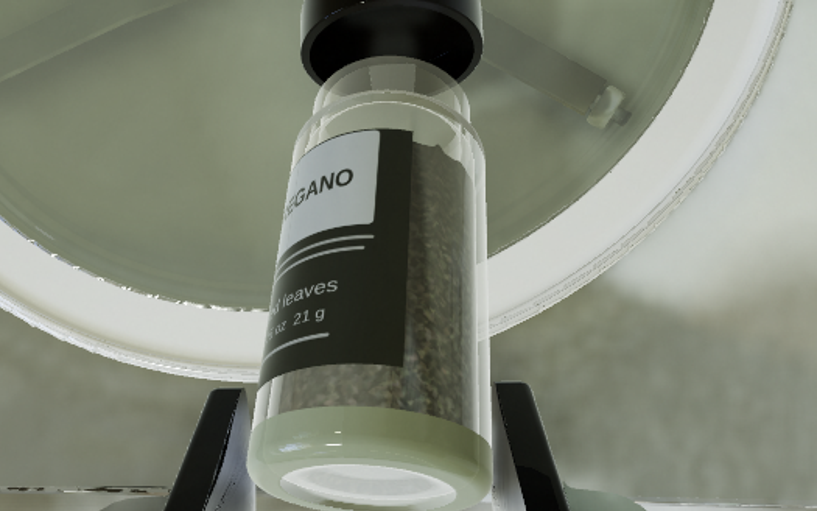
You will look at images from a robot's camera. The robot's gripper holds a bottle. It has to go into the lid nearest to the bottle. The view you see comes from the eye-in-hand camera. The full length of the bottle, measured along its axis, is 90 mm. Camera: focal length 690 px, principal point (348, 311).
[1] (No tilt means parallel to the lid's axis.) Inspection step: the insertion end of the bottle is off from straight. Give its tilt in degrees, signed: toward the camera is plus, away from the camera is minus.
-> -17°

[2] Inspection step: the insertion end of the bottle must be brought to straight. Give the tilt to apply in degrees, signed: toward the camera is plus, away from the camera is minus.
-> 17°

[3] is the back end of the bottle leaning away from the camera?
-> no

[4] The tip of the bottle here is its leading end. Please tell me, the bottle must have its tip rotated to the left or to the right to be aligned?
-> To the left.

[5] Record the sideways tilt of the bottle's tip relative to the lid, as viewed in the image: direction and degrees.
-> Right, 4°

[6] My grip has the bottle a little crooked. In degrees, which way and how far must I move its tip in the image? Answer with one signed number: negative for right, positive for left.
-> 4°
